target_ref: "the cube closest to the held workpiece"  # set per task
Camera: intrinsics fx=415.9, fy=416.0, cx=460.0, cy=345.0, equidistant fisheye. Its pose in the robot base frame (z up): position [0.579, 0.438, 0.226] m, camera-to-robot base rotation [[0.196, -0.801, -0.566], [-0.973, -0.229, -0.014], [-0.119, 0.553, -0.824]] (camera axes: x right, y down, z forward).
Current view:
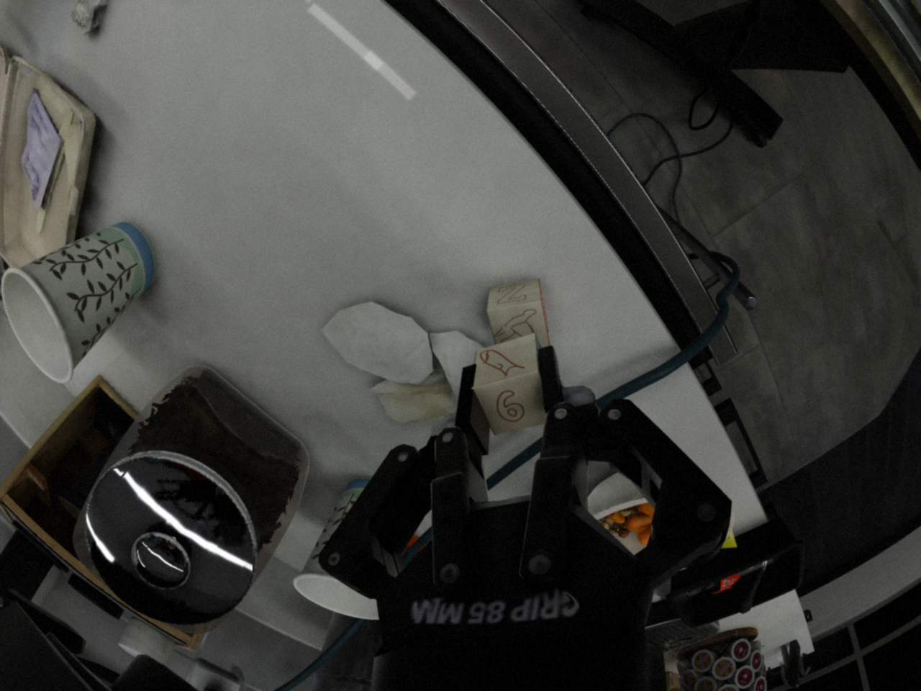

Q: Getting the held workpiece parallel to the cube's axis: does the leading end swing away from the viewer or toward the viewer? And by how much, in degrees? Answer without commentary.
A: toward, 0.1 deg
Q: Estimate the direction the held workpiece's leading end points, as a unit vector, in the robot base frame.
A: [0.00, 0.01, -1.00]
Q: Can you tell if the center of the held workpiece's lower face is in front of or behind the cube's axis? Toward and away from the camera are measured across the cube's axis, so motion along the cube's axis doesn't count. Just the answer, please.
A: behind
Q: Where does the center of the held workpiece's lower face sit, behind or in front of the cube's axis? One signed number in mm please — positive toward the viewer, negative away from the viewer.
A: -1.6
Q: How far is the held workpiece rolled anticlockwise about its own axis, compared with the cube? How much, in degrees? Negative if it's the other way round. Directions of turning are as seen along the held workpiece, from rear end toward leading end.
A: 8.7
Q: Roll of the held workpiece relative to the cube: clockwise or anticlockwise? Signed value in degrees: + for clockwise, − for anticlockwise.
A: -8.7
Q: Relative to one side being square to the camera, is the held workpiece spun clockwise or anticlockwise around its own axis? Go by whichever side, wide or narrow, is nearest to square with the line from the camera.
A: anticlockwise
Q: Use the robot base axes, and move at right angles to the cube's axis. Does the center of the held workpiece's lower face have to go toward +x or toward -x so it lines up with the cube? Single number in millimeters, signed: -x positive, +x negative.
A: -2.0
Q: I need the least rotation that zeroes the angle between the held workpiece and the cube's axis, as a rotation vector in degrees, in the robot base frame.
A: [-1, 0, 0]
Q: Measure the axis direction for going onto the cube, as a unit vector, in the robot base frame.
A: [0.00, 0.00, -1.00]
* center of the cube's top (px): (518, 329)
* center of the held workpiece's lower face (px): (515, 365)
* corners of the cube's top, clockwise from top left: (485, 310), (542, 300), (550, 347), (497, 355)
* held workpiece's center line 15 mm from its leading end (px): (515, 384)
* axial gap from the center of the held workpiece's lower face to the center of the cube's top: 31.4 mm
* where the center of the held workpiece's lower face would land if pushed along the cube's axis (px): (516, 331)
